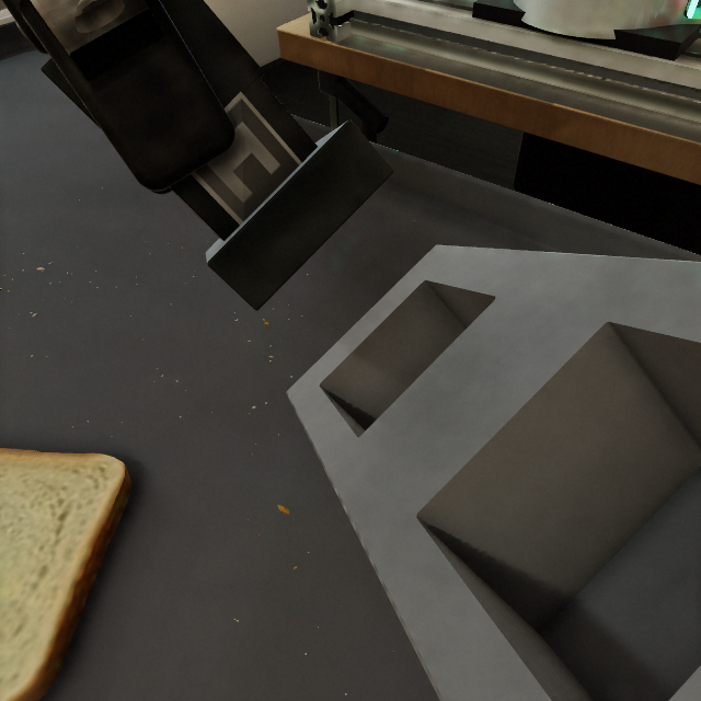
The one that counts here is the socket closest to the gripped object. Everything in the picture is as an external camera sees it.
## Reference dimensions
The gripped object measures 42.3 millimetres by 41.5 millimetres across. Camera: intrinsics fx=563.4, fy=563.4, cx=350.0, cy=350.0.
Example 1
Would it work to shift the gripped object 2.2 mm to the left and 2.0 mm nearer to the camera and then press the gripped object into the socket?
Yes. It's already straight, so go ahead.

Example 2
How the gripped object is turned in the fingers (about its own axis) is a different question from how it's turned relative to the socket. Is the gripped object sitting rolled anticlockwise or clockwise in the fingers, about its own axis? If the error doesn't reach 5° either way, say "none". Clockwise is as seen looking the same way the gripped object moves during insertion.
none

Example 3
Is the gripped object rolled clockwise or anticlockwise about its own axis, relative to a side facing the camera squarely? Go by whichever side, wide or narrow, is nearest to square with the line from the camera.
anticlockwise

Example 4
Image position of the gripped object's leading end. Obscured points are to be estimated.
x=309, y=238

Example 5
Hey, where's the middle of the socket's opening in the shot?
x=396, y=347

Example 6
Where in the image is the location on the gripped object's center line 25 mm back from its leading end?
x=233, y=158

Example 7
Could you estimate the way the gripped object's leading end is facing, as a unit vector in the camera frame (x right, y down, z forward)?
[0.67, 0.67, 0.33]

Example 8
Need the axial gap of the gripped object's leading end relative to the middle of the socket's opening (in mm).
35.1

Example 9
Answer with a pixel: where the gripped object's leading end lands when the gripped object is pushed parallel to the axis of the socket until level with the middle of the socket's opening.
x=401, y=339

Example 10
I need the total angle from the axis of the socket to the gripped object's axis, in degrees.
1.5
